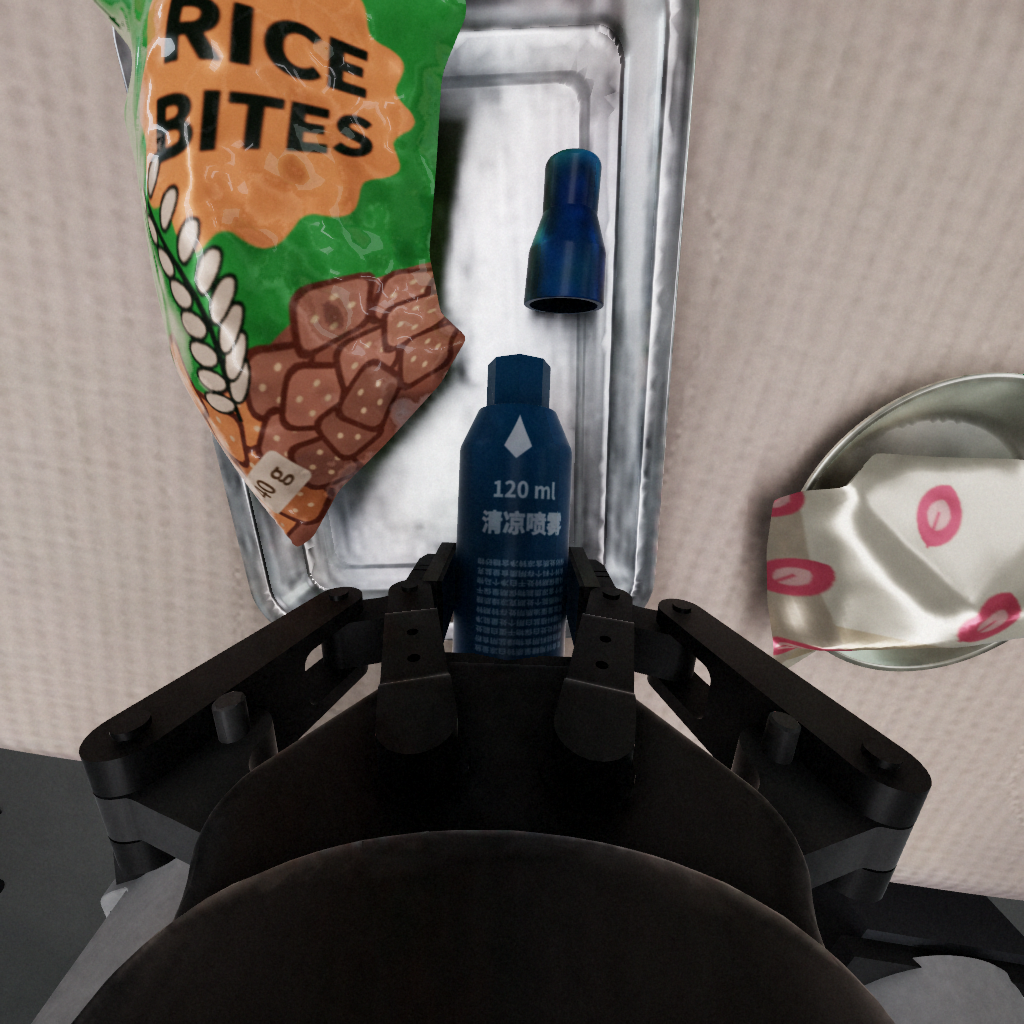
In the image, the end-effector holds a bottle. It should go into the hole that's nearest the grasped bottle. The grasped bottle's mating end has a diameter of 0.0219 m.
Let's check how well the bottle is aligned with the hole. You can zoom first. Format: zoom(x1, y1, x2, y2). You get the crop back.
zoom(350, 280, 700, 630)
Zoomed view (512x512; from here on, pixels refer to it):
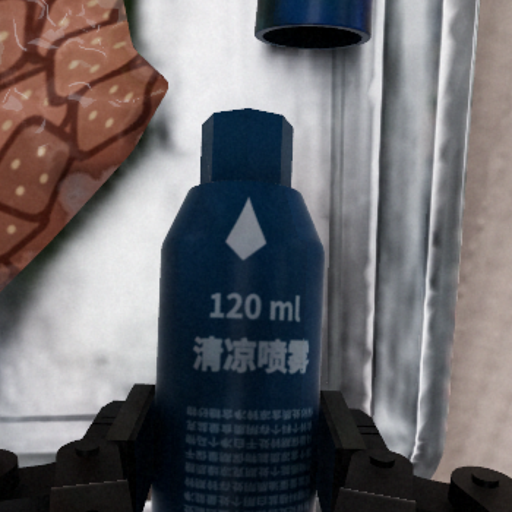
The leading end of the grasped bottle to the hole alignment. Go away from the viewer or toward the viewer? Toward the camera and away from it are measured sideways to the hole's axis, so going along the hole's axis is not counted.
away
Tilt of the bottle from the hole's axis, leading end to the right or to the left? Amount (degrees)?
left, 1.1 degrees
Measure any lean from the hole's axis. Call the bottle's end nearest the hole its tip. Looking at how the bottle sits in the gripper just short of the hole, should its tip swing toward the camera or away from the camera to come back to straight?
Its tip should swing 16.2° toward the camera.
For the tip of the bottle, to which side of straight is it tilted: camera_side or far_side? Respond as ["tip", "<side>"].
["tip", "far_side"]
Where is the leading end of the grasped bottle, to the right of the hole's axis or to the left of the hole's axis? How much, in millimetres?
left, 15.0 mm
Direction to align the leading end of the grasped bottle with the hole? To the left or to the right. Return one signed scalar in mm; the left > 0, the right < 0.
-15.0
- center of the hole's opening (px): (311, 38)
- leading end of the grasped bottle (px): (247, 126)
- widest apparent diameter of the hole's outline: 99 px
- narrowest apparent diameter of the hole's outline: 22 px
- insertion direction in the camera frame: [0.04, -0.96, -0.29]
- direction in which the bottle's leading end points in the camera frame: [0.04, -1.00, -0.01]
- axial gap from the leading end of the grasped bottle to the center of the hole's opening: 21.6 mm
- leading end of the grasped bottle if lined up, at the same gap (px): (305, 129)
